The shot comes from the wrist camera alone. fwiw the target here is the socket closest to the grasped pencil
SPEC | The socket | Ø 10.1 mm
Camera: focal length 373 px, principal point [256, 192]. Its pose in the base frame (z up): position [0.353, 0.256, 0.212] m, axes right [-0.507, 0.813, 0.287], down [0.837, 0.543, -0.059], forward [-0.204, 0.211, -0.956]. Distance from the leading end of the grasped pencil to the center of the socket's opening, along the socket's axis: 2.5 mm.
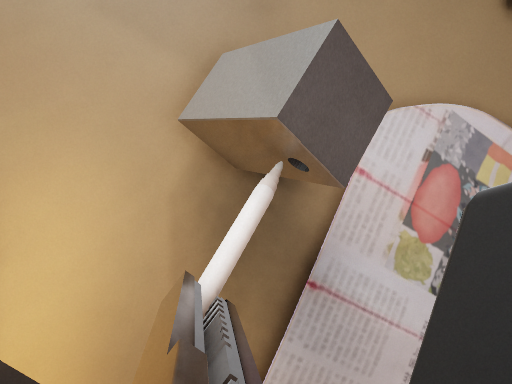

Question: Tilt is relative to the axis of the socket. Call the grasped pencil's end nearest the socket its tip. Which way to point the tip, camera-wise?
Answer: Toward the camera.
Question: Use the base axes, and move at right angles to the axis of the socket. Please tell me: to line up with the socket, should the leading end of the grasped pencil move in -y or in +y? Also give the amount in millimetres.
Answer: 6.2 mm +y
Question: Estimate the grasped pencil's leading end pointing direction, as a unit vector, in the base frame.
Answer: [-0.92, 0.08, -0.37]
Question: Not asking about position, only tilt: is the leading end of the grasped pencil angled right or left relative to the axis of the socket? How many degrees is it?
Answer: 1 degree left
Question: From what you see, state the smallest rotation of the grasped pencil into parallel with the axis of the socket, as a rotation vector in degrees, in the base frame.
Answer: [0, 22, 5]
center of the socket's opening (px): [298, 164]
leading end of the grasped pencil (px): [281, 162]
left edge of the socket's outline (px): [287, 158]
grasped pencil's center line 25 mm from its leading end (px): [256, 205]
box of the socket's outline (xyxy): [287, 157, 309, 171]
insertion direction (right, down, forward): [0.51, -0.84, 0.20]
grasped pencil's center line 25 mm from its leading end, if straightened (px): [251, 212]
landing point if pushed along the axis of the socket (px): [284, 157]
